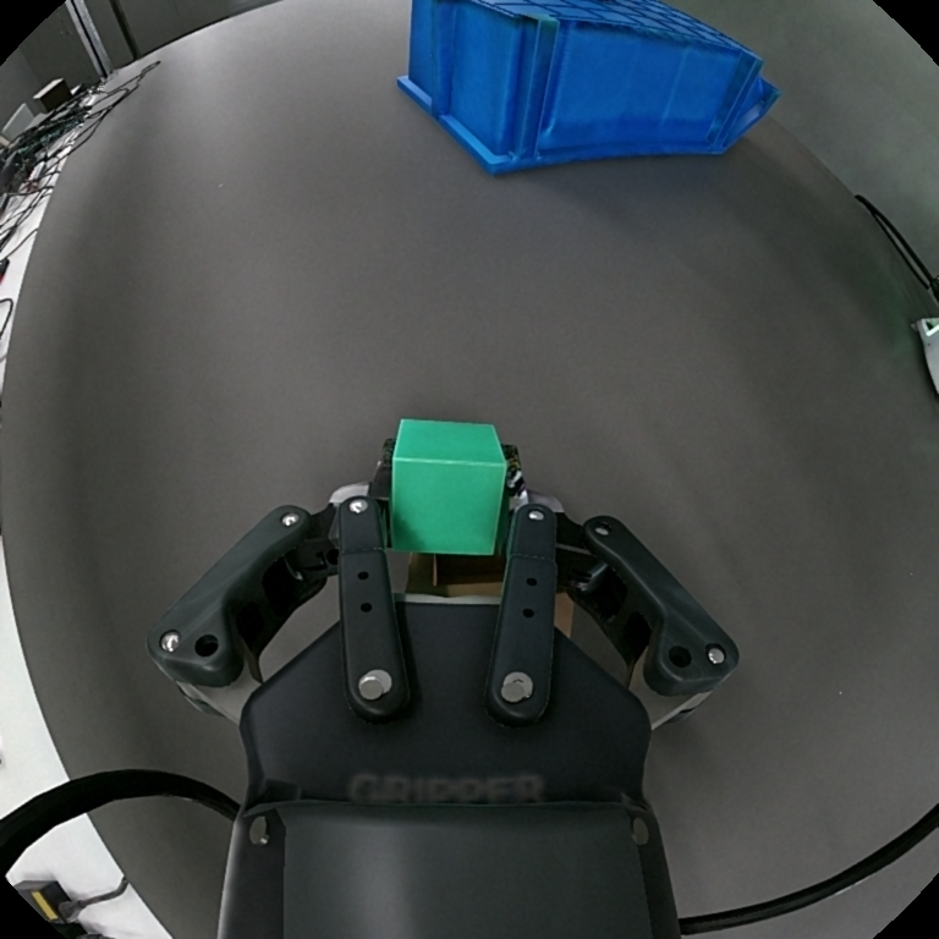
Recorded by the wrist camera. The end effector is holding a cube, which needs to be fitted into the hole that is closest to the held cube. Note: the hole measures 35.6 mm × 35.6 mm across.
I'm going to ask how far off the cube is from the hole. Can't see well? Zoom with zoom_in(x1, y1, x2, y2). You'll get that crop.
zoom_in(350, 360, 630, 640)
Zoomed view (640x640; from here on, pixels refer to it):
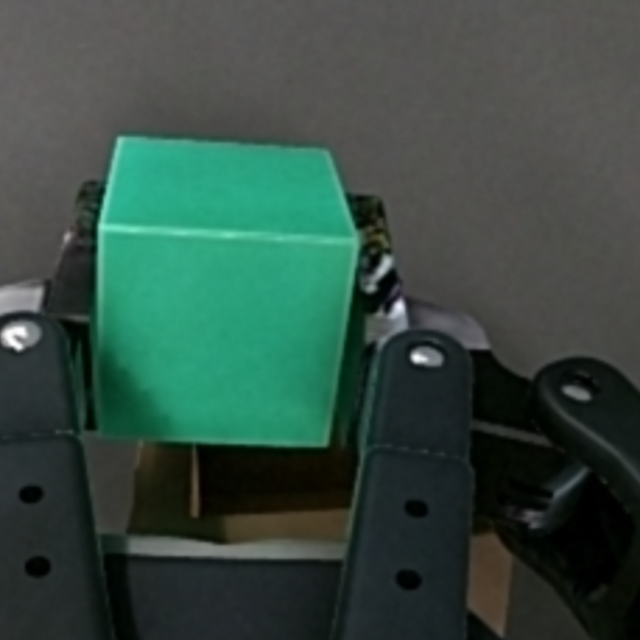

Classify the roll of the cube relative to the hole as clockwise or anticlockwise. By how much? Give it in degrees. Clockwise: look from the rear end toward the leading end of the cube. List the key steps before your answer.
Across its leading end, its midline runs from (104, 374) to (316, 384)
Matched to the hole, that would run from (104, 373) to (316, 385)
So it's rolled about 1° anticlockwise
Final answer: Anticlockwise, 1°

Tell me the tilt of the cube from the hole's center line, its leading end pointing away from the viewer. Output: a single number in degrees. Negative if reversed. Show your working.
If it were straight, the cube would be seen about 67° from end-on
It's seen about 56° from end-on
Its rear end leans 67 - 56 = 11° toward the viewer, so its leading end points away from the viewer
Final answer: 11

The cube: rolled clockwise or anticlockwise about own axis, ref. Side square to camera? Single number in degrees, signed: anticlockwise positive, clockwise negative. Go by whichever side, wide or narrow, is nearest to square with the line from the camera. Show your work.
Across its leading end, its midline runs from (104, 374) to (316, 384)
Square to the camera, that would run from (105, 371) to (316, 387)
So it's rolled about 3° anticlockwise
Final answer: 3

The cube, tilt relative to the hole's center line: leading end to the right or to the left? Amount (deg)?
Left, 7°

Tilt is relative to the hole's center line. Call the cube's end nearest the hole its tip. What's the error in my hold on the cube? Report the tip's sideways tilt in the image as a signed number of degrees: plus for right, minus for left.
-7°
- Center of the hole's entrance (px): (297, 458)
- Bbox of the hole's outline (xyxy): [191, 408, 421, 516]
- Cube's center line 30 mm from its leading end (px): (224, 213)
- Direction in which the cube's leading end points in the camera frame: [-0.10, 0.89, 0.44]
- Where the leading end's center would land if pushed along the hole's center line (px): (215, 459)
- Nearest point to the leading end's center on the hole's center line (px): (296, 378)
